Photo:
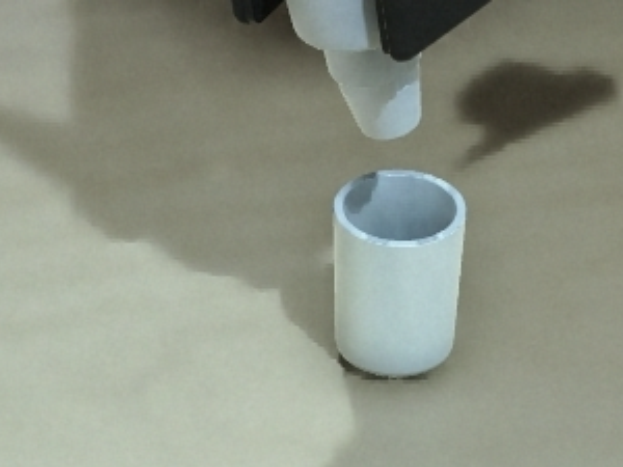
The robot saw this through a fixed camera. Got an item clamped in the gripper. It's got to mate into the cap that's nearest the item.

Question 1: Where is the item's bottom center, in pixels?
(391,125)

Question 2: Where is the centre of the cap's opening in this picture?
(399,207)

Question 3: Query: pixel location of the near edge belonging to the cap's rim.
(398,240)

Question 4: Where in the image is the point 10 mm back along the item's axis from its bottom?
(373,52)

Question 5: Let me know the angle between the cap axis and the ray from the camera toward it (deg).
55

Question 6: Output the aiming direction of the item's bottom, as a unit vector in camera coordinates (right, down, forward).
[0.21, 0.75, 0.63]

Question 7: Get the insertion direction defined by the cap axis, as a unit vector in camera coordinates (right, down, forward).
[-0.02, 0.78, 0.62]

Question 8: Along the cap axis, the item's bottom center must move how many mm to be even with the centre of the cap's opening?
12.7 mm

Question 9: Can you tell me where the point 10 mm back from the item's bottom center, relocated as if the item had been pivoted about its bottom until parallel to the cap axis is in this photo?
(393,50)

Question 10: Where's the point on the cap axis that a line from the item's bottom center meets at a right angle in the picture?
(402,114)

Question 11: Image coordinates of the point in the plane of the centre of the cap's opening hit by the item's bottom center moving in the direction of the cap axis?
(388,218)

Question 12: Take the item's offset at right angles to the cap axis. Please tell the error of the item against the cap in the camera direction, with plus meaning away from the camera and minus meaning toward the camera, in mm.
-2.3 mm

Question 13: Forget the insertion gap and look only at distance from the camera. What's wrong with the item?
Too close to the camera.

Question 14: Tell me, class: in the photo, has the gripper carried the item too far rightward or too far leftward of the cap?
It has carried it too far leftward.

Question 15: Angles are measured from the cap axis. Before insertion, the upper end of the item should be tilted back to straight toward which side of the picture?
Right
